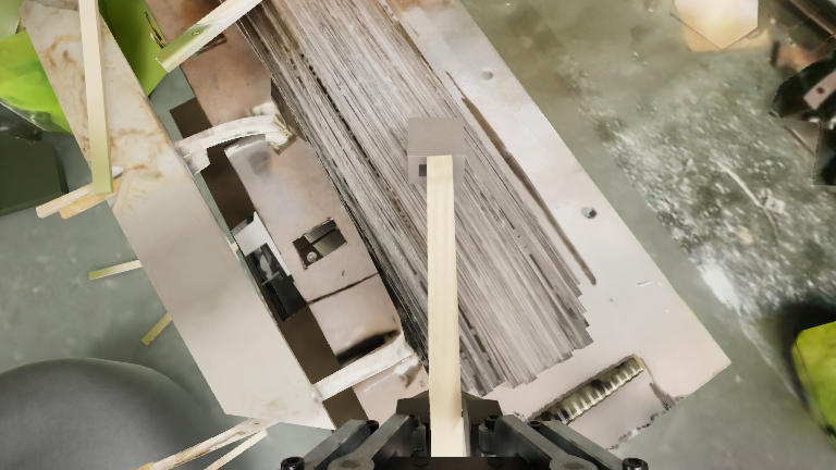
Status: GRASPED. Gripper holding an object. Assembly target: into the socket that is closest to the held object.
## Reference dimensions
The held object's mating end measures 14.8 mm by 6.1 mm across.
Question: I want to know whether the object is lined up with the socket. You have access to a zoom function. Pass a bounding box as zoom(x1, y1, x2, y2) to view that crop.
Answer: zoom(360, 90, 520, 250)
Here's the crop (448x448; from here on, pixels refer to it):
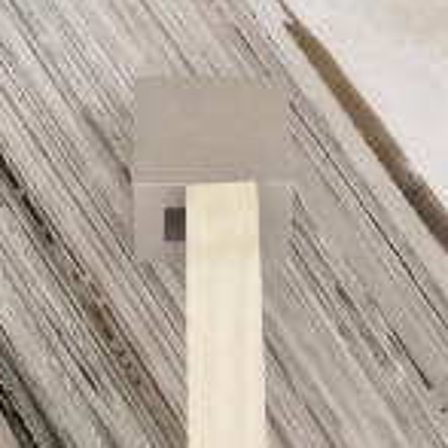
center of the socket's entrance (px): (206, 224)
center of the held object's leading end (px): (221, 191)
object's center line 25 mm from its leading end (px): (223, 297)
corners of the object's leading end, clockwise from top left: (184, 185), (256, 180), (258, 196), (188, 202)
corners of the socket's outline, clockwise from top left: (162, 208), (251, 207), (249, 241), (163, 242)
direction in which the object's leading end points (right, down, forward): [0.00, -0.90, 0.43]
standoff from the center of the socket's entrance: 2.9 mm
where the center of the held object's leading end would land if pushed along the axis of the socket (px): (221, 181)

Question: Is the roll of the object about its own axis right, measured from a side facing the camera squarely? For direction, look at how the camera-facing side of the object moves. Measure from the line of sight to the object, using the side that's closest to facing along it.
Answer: no

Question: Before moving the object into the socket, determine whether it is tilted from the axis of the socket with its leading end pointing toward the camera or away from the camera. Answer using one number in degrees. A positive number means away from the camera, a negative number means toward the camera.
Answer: -12

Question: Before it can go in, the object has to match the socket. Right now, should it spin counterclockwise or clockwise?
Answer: clockwise

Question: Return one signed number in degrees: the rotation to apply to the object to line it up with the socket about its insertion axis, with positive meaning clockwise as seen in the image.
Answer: 7

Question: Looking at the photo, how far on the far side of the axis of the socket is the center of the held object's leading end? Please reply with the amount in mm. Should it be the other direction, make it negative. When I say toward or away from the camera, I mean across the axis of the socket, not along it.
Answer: -12.2

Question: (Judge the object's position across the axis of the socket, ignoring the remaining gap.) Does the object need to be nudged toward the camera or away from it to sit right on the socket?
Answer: Away from it

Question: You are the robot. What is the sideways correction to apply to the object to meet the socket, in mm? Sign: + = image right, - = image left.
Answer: -3.4 mm

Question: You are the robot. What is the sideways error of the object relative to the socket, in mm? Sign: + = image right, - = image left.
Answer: +3.4 mm

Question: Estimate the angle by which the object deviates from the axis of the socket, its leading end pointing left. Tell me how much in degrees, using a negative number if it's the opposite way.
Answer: -1

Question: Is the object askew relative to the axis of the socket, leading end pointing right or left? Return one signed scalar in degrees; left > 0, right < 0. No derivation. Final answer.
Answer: -1
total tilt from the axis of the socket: 12°
